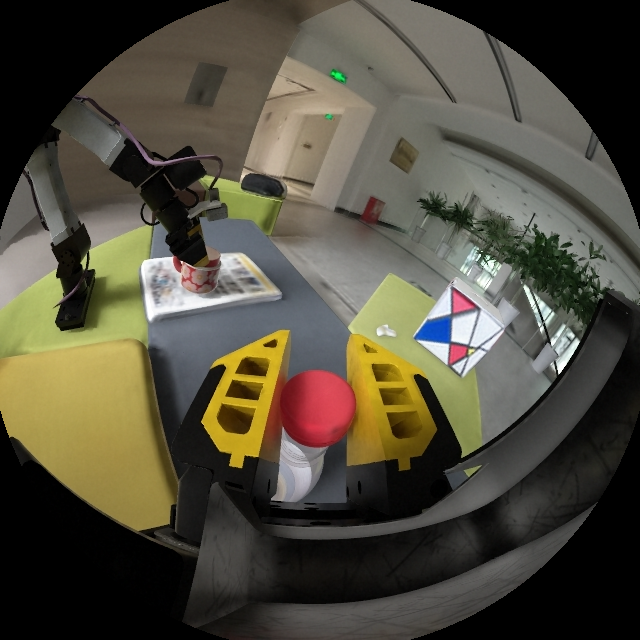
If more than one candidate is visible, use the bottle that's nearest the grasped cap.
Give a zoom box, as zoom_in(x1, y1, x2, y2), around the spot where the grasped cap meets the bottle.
zoom_in(240, 360, 390, 510)
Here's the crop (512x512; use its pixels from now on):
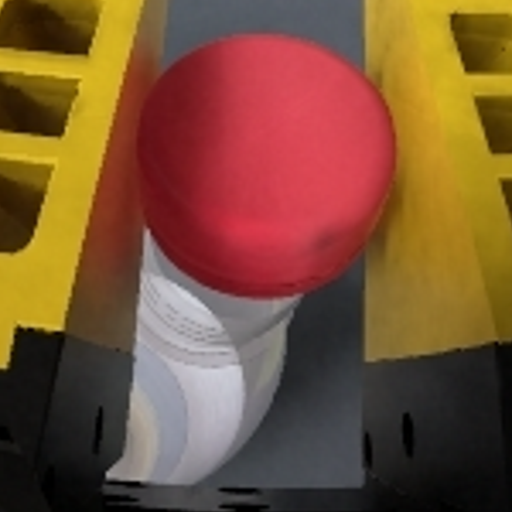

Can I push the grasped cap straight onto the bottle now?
No. Swing the grasped cap's tail end 15 degrees right, pivoting on its lower end. Move the grasped cap 2.7 mm right and 2.2 mm up in the image. Then slide it straight on.
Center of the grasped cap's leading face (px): [259, 193]
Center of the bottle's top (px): [229, 247]
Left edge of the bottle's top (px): [140, 231]
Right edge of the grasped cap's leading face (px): [375, 196]
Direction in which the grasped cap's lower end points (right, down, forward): [-0.08, 0.80, 0.59]
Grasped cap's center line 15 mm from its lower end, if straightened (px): [300, 137]
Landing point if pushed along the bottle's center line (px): [211, 256]
